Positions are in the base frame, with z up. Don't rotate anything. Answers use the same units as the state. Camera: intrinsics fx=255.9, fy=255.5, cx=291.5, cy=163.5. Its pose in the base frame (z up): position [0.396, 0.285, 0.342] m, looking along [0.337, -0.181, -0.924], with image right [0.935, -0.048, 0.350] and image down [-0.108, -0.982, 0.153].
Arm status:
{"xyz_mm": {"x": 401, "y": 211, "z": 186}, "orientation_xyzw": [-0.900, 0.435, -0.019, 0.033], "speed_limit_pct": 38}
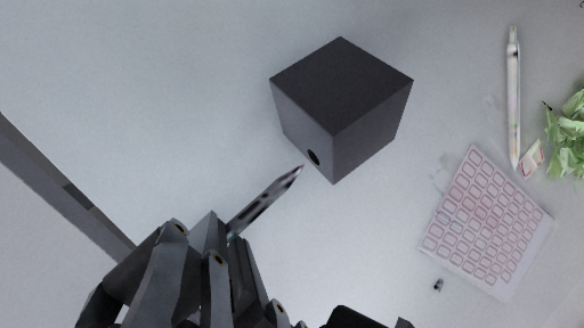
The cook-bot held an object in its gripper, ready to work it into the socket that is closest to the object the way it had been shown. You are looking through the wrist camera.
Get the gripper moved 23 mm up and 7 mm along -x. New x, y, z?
{"x": 394, "y": 211, "z": 209}
